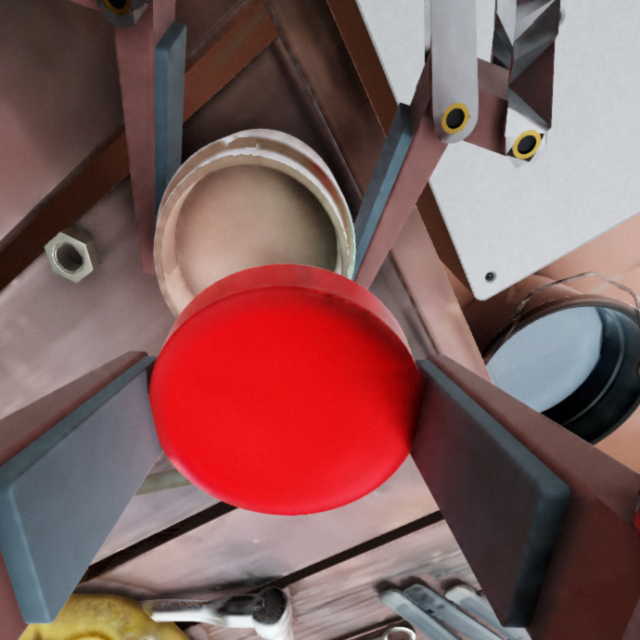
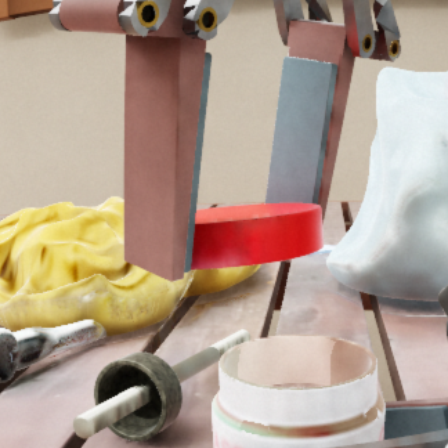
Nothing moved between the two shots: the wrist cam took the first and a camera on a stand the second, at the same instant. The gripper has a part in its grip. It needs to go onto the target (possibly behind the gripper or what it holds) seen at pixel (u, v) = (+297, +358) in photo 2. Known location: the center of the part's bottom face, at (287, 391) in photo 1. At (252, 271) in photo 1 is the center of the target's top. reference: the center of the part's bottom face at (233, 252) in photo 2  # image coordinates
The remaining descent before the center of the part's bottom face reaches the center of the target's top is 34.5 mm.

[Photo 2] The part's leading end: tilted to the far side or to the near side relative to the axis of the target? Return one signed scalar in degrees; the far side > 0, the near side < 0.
-3

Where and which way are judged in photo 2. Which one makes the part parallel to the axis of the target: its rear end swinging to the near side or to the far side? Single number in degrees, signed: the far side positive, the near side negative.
-3

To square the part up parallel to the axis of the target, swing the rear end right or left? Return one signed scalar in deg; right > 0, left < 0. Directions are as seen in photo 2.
3

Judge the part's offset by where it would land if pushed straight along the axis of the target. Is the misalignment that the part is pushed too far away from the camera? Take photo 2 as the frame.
Yes

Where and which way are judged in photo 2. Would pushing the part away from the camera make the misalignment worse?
Yes
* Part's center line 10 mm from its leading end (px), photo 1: (286, 417)
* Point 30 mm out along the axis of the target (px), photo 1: (241, 310)
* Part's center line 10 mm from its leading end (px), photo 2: (230, 220)
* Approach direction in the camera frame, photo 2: [0.05, 0.95, 0.32]
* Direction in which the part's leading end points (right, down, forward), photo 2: [0.09, 0.96, 0.27]
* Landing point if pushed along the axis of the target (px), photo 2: (238, 357)
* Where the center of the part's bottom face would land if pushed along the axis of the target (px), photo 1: (289, 333)

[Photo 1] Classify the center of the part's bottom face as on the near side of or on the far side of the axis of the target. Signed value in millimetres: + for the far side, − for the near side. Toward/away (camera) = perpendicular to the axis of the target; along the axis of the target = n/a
15

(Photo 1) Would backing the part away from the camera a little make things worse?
Yes
